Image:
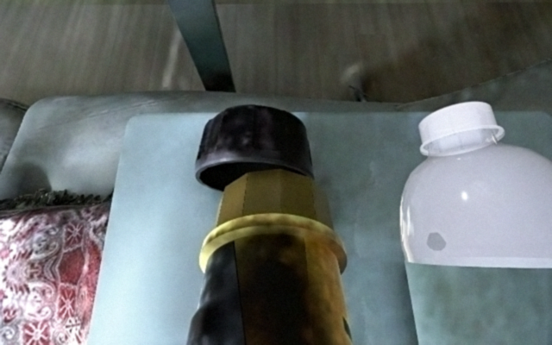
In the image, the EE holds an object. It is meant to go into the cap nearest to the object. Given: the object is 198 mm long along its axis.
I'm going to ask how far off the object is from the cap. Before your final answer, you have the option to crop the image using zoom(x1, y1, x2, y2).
zoom(160, 100, 400, 340)
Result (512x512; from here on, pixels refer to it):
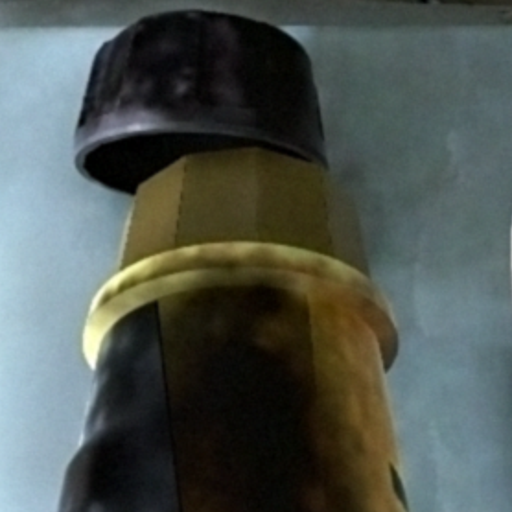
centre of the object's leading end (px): (242, 232)
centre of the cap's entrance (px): (202, 175)
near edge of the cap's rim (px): (198, 131)
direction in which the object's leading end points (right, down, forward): [0.00, -0.67, 0.74]
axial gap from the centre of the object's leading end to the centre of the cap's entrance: 12 mm
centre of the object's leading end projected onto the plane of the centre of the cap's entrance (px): (243, 176)
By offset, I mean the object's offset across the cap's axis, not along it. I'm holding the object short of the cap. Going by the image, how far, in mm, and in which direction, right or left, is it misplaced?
8 mm, right
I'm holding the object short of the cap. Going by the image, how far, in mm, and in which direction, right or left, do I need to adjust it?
8 mm, left
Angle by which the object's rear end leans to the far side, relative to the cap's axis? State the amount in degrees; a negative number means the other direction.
-28
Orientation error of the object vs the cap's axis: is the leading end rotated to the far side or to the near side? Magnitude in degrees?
28° to the far side
